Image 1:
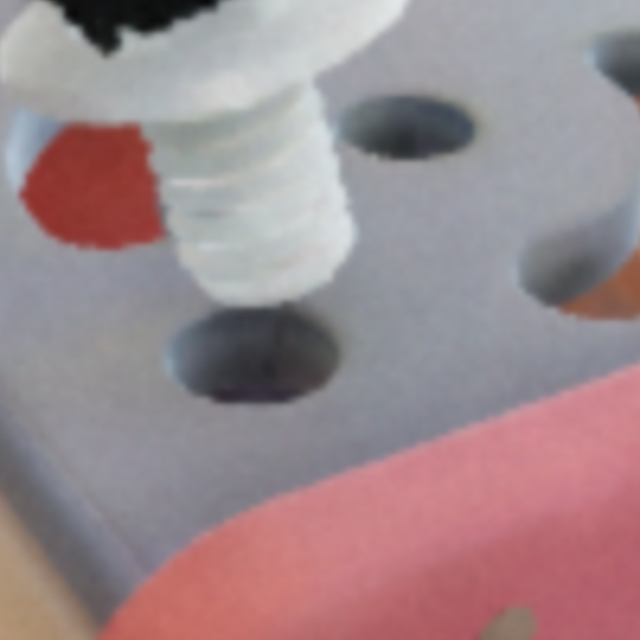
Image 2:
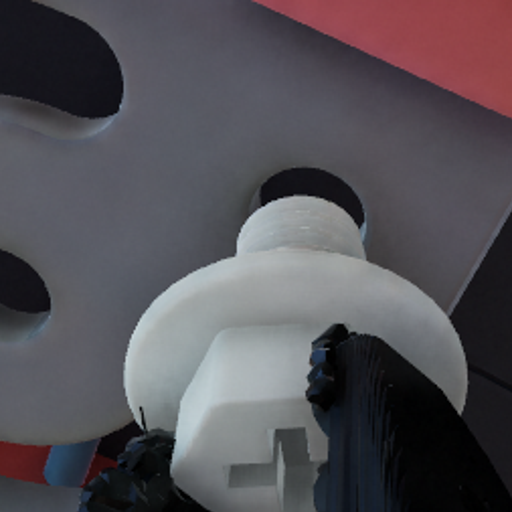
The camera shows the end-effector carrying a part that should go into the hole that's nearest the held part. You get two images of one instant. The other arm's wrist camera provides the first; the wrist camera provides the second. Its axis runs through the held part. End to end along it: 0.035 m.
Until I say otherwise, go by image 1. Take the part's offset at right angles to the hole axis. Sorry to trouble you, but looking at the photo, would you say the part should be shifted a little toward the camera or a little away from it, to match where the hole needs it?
away
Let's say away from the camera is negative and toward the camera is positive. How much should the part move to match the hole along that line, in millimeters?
-2.8 mm
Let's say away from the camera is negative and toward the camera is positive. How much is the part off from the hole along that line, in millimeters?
+2.8 mm
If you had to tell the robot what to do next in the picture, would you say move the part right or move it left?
I'd say move it left.
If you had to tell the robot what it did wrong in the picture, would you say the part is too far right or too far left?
I'd say it's too far right.
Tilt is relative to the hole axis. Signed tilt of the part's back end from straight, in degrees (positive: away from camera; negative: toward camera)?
+2°
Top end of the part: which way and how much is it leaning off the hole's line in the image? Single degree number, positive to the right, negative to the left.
-14°
